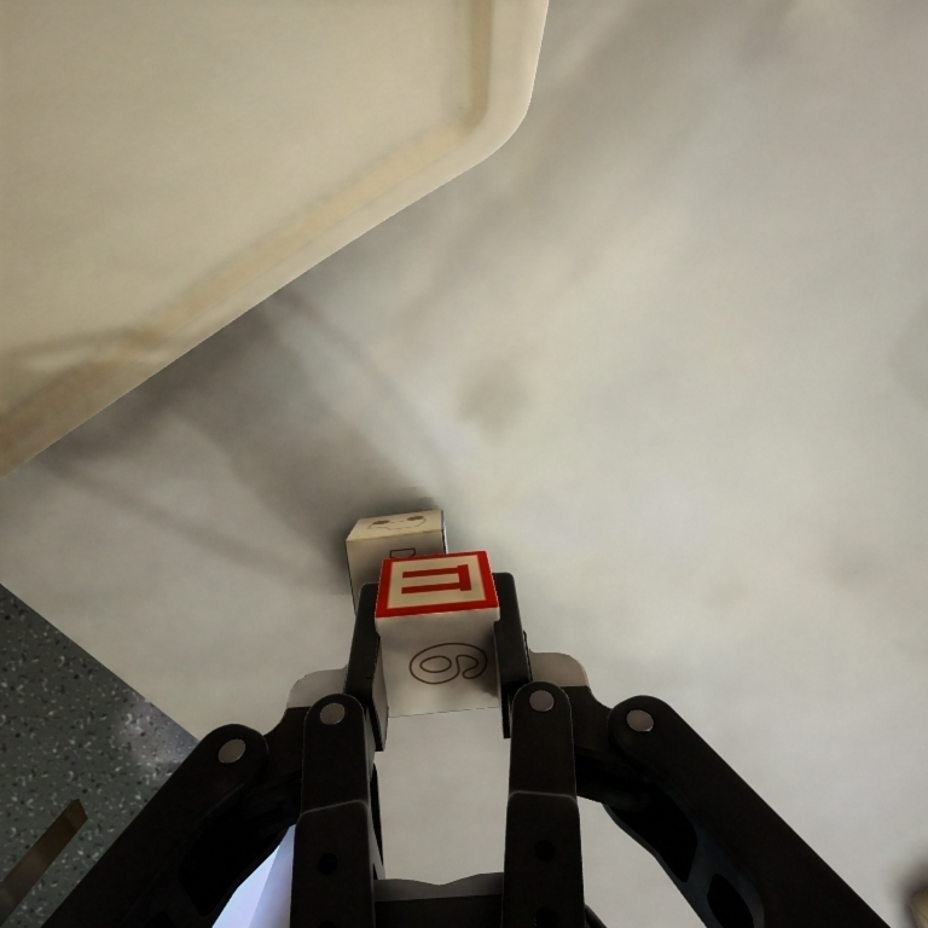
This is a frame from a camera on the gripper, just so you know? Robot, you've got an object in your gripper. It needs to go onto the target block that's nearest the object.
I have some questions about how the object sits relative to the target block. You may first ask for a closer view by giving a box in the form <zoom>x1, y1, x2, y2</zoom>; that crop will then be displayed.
<zoom>280, 430, 580, 730</zoom>
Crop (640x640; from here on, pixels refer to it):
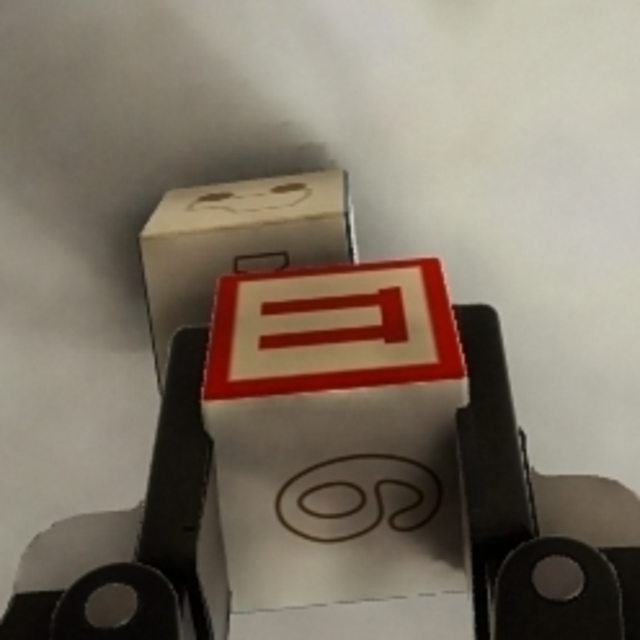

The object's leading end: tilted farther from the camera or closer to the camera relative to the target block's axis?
Closer

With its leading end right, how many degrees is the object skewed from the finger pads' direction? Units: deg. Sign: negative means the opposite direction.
-2

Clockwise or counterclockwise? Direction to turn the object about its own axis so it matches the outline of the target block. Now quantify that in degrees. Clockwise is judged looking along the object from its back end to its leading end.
Counterclockwise, 3°

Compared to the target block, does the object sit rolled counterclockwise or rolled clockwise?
Clockwise

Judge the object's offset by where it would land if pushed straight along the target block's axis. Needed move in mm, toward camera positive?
1.8 mm

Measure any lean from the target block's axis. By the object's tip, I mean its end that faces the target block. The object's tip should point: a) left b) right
b

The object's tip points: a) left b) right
a

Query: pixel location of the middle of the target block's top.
[255, 326]

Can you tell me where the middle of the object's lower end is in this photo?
[337, 361]

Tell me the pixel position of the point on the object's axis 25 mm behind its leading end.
[342, 473]

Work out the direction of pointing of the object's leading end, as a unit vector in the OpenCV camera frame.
[-0.07, -0.31, 0.95]

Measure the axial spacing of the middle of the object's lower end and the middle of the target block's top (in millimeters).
6.0 mm

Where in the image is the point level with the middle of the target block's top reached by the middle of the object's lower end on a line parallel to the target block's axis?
[337, 346]
